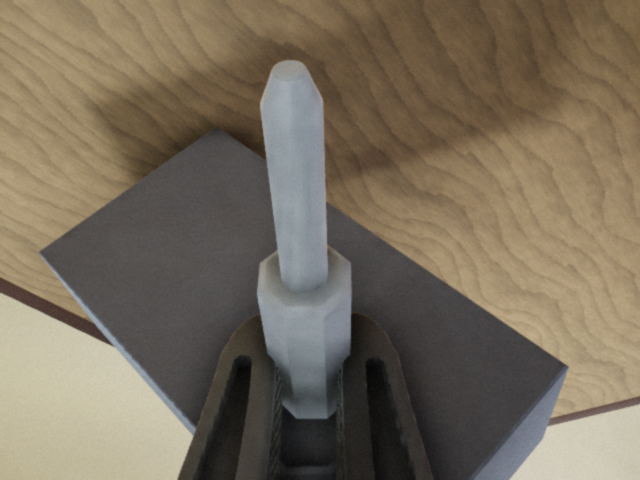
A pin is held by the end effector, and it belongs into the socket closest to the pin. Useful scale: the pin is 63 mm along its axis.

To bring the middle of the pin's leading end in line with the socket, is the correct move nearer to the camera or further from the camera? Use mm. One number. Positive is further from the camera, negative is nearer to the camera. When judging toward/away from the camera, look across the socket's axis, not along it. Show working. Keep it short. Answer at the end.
Leading end at (312, 386), socket at (308, 417)
Gap along the axis ≈ 5.4 mm
Pushed straight in, it lands at (317, 400)
Its miss has a component of 12.6 px further from the camera
Scale that way ≈ 5.44 px/mm
Offset = 12.6 / 5.44 = 2.3 mm
So: -2.3
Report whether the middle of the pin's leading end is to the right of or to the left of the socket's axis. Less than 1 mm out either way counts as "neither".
right
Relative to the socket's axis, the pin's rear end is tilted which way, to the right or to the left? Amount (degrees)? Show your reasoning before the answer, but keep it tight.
Leading end at (312, 386)
50 mm back along its center line: (296, 171)
If it were straight, that would be at (245, 180)
The difference has a component of 51.2 px to the right
At about 9.45 px/mm, that's 51.2 / 9.45 = 5.4 mm
Its rear end leans asin(5.4 / 50) = 6° that way, so its leading end points to the left
So: right, 6 deg
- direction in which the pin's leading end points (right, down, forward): [0.03, 0.63, 0.77]
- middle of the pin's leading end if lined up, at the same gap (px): (303, 404)
